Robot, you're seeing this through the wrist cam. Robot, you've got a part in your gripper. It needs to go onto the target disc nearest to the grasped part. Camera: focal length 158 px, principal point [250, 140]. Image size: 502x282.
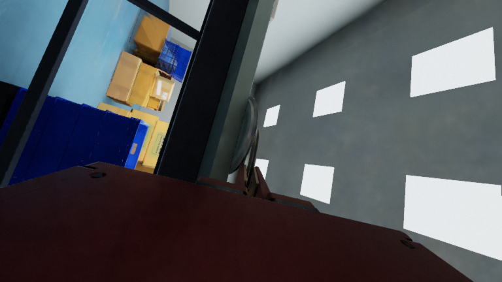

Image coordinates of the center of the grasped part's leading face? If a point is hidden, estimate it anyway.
[243, 164]
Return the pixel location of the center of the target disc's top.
[235, 134]
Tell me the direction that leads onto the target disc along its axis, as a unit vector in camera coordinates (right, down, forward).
[-0.84, -0.28, -0.47]
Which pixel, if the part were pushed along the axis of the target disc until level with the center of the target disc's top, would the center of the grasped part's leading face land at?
[229, 161]
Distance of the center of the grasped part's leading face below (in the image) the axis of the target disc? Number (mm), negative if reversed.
31.7
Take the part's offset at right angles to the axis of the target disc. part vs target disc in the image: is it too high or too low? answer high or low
low
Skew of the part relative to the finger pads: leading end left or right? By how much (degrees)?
Unclear from this view: probably between 136 degrees left and 84 degrees left. I'd look again from closer, or from another side.
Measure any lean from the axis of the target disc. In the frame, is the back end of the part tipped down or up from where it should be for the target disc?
up
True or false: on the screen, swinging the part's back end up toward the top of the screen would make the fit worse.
True
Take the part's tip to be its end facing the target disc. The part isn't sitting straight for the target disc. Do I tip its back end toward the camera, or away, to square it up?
Away
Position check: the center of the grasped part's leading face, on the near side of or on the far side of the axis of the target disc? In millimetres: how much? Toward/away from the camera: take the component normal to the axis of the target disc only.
Unclear from this view: probably between 13.0 mm to the near side and 0.0 mm. I'd look again from closer, or from another side.
